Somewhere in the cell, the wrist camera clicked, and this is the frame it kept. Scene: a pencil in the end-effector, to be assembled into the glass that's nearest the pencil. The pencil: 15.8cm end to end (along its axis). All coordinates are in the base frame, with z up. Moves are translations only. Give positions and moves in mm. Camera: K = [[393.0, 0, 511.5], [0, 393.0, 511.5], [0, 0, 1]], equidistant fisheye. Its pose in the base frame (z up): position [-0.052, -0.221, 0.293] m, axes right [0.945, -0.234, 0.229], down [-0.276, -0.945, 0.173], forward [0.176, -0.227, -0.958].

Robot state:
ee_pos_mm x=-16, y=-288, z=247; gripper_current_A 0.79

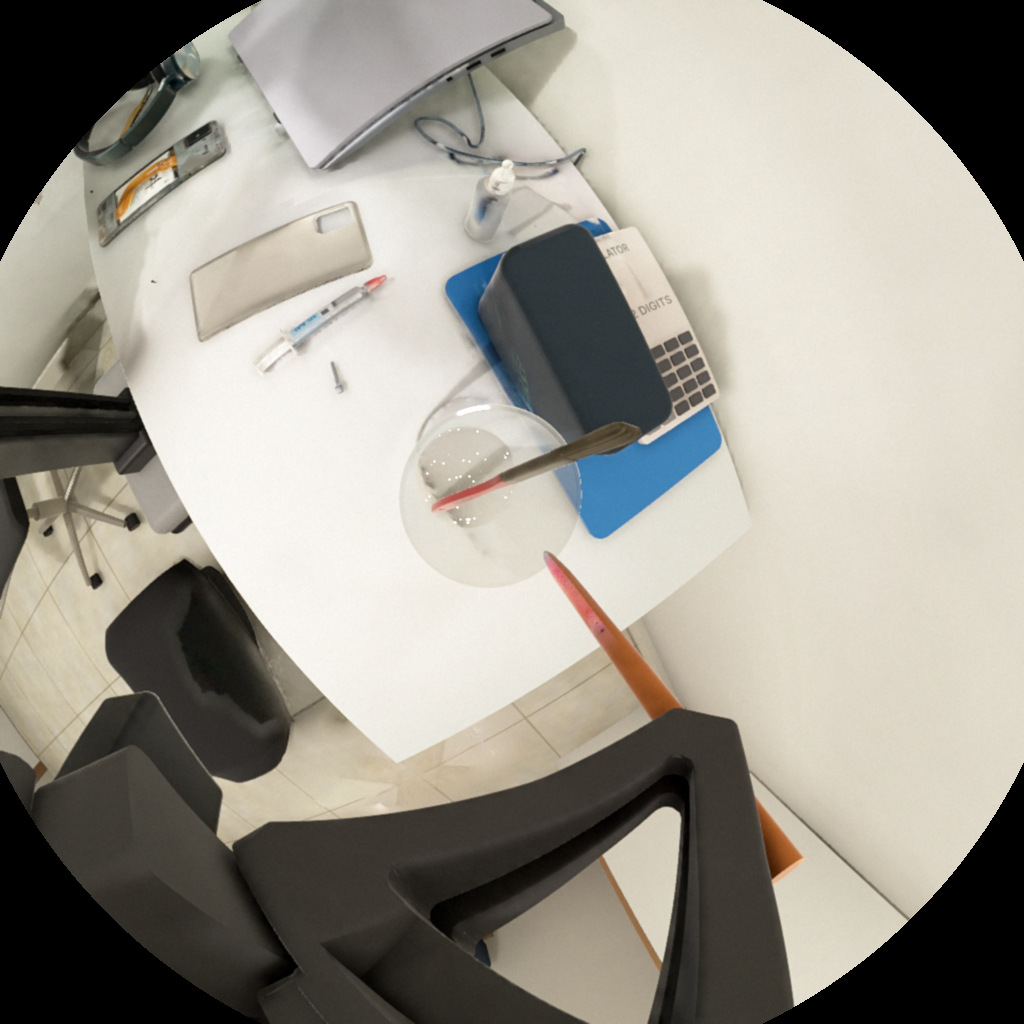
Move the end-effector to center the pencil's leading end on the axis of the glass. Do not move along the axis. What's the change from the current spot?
x=-17, y=31, z=0
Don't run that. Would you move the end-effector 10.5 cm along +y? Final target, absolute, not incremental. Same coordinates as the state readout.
x=-16, y=-183, z=247
